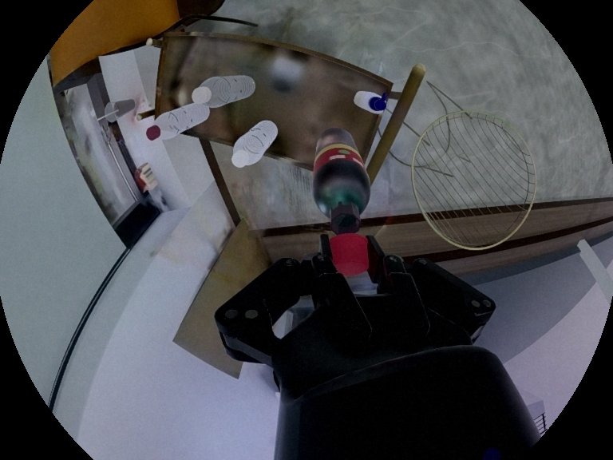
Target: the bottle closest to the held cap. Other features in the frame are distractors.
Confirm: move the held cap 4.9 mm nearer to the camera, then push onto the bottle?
Not yet. Swing the held cap's tail end 17.7° nearer to the camera, pivoting on its leading end. Then make that move, and guide it straight on.
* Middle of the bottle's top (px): (345, 225)
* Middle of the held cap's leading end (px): (347, 244)
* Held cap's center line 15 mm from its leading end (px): (348, 262)
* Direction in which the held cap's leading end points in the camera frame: [0.03, -0.84, 0.54]
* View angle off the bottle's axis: 38.8°
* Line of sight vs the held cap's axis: 61.4°
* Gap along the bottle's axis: 17.1 mm
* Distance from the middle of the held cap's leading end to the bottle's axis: 4.9 mm
